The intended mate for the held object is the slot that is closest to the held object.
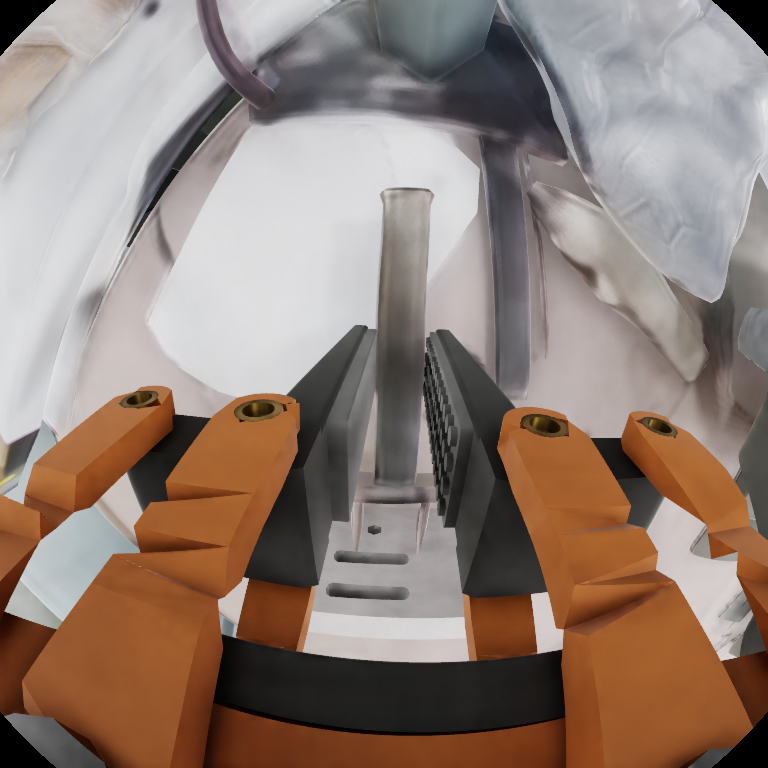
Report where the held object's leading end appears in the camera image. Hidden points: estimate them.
x=386, y=552
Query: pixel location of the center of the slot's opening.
x=371, y=558
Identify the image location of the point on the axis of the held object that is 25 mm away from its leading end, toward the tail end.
x=389, y=500
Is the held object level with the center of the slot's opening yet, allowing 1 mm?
no
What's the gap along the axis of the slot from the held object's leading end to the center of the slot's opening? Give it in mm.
4.0 mm
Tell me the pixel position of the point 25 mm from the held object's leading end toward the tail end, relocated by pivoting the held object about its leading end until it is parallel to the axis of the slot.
x=388, y=502
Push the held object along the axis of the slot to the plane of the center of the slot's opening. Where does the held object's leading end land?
x=386, y=559
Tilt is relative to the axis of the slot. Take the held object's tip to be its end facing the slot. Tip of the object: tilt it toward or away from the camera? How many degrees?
Away, 4°
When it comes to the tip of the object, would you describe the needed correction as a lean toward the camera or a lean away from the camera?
Away
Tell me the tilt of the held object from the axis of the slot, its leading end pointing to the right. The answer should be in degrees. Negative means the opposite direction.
-1
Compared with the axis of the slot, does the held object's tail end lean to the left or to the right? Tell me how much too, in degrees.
1° right
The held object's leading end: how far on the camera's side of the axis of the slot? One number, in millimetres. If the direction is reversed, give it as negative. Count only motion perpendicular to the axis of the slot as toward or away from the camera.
+0.6
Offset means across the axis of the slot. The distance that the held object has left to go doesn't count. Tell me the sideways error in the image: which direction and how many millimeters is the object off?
Right, 6.1 mm
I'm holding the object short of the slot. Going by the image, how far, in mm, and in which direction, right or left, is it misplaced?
6.1 mm, right
